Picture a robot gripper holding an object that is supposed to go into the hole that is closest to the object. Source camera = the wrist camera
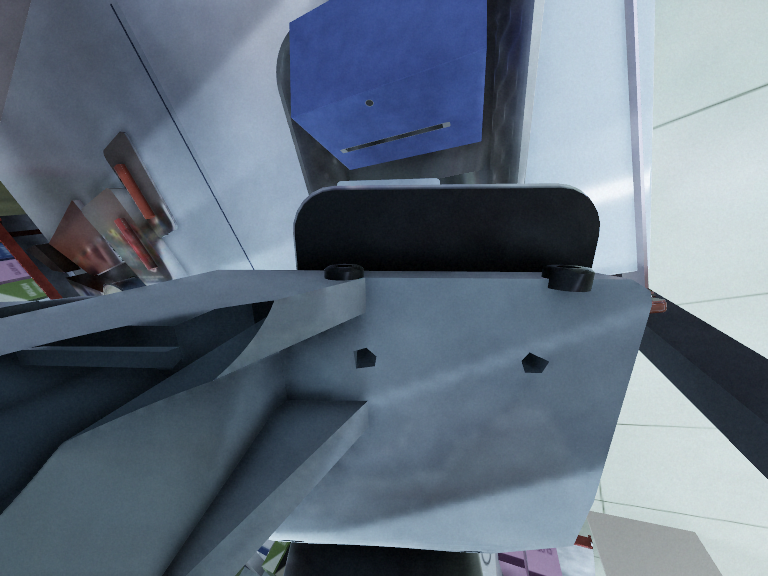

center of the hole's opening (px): (390, 139)
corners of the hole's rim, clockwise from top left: (345, 148), (442, 123), (443, 127), (348, 151)
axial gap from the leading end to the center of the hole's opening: 34 mm

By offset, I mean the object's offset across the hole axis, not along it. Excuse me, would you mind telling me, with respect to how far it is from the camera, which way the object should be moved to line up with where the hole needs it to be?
Farther from the camera
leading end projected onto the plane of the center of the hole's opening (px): (387, 129)
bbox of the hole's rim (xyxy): [345, 123, 443, 151]

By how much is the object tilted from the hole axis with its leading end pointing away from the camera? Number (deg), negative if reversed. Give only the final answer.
0
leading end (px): (387, 179)

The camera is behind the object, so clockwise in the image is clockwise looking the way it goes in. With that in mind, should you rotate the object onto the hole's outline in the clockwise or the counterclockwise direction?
Rotate it in the counterclockwise direction.

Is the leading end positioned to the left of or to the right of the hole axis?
left

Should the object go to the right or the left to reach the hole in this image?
The right
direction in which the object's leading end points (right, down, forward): [-0.01, -1.00, -0.04]
